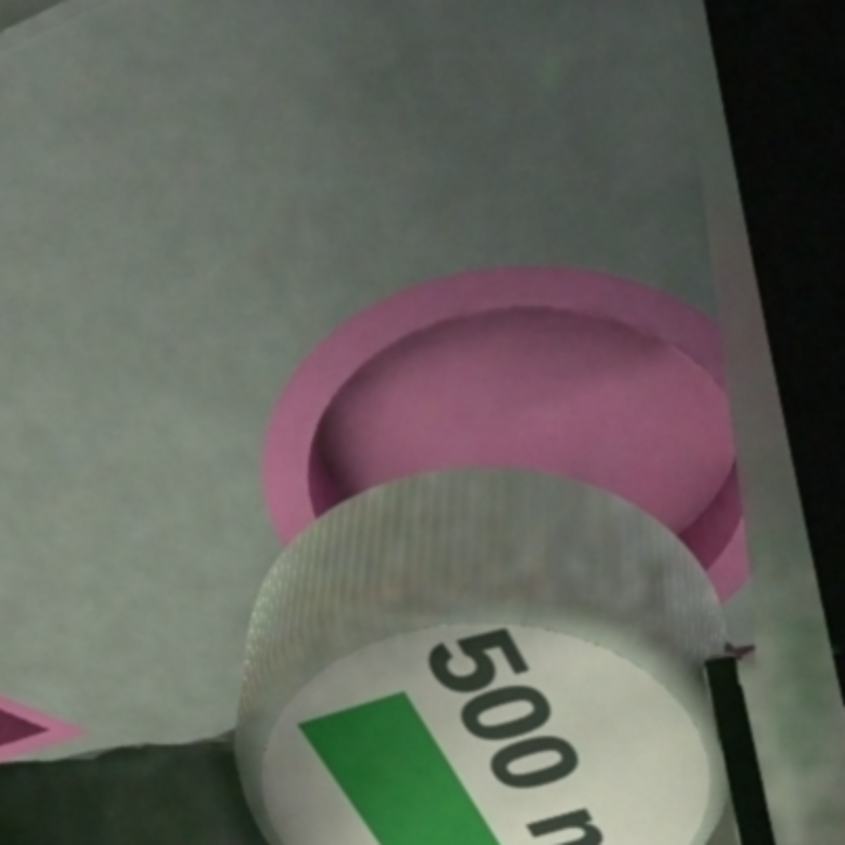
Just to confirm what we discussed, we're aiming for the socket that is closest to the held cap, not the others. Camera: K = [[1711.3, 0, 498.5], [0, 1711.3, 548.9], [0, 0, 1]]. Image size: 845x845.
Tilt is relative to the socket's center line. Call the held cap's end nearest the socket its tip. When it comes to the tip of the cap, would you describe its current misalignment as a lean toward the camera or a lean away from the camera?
Away
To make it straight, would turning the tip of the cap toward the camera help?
Yes
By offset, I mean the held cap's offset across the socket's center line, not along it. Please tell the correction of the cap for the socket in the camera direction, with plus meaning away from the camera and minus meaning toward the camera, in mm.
+10 mm
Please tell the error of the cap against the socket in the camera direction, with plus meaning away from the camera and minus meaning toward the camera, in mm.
-10 mm
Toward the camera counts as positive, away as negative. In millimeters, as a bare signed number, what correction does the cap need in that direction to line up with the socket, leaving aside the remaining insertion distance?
-10
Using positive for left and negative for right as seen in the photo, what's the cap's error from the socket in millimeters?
+3 mm
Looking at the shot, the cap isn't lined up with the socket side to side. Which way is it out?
Left
